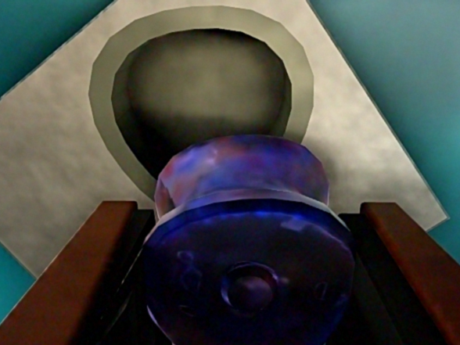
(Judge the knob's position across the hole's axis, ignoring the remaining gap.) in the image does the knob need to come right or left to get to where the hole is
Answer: left
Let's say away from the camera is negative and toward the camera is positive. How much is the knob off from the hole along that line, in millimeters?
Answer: -11.4 mm
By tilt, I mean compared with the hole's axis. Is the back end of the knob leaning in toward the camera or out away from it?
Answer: away
